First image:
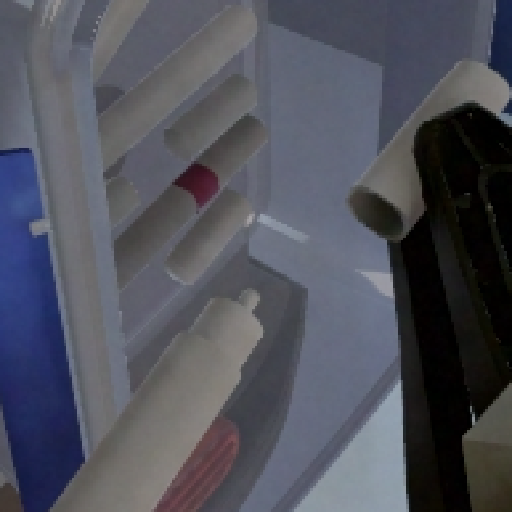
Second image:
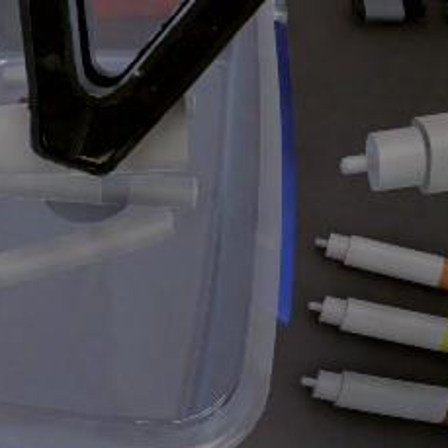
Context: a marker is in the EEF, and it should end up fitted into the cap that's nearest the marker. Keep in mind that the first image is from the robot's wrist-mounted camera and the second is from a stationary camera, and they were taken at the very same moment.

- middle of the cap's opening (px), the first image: [376, 213]
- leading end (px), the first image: [254, 291]
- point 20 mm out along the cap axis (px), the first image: [313, 291]
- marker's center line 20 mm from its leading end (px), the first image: [193, 379]
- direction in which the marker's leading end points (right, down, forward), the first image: [0.58, -0.65, 0.50]
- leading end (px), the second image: [340, 166]
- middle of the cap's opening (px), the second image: [186, 130]
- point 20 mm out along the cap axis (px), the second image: [296, 123]
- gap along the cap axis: 28 mm
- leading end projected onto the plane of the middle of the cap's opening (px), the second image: [188, 176]
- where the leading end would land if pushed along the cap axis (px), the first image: [346, 181]
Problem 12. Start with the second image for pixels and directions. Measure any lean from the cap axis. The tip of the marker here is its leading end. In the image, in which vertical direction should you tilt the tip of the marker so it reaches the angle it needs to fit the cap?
Up
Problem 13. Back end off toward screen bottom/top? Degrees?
Toward screen top, 2.4°
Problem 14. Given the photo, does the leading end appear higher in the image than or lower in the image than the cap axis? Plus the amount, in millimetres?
8 mm lower
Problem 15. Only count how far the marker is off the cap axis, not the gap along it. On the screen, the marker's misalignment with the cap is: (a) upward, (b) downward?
(b) downward
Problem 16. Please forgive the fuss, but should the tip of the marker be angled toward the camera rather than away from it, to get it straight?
Yes
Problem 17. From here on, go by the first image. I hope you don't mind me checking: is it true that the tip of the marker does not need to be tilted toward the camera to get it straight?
No
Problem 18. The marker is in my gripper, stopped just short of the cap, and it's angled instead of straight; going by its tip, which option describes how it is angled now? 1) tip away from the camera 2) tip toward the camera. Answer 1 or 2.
1
